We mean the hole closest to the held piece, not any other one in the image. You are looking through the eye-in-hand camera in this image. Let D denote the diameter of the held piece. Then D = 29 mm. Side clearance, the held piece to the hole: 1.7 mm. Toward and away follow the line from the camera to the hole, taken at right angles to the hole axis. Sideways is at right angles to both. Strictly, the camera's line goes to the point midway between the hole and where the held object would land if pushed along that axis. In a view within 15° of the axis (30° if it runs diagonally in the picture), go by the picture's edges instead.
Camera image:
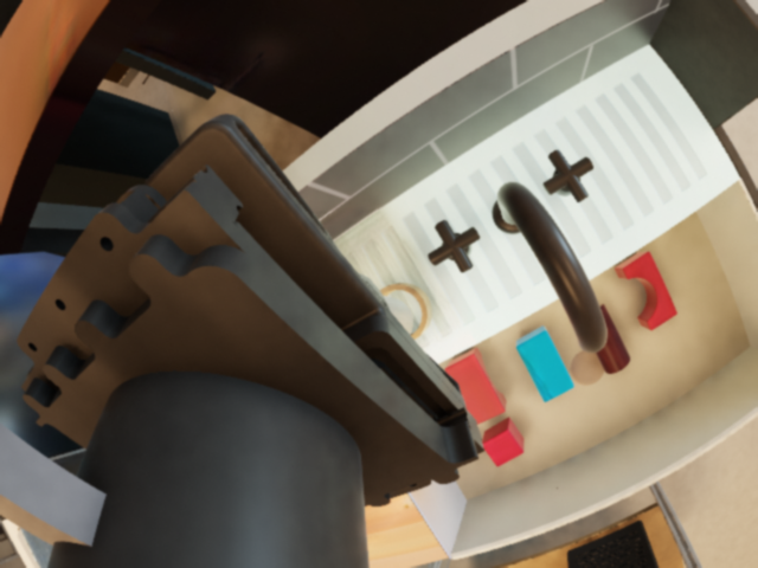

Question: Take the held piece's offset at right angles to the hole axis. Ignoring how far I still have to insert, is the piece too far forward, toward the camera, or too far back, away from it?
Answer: It's too far forward.
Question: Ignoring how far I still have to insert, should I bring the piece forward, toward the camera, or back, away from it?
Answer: I should bring it back.
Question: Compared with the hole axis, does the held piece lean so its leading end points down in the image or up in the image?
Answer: Down
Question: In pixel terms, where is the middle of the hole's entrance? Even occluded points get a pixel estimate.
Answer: [397, 314]
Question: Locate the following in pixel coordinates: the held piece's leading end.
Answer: [389, 322]
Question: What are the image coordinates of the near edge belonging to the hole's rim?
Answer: [419, 304]
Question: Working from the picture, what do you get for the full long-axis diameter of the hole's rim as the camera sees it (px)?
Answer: 49 px
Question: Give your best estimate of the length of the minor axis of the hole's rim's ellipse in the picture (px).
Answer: 46 px
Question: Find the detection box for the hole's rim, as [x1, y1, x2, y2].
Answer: [374, 289, 421, 338]
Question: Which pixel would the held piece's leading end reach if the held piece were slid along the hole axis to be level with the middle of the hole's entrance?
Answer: [403, 316]
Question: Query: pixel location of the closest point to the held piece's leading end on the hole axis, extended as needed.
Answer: [383, 320]
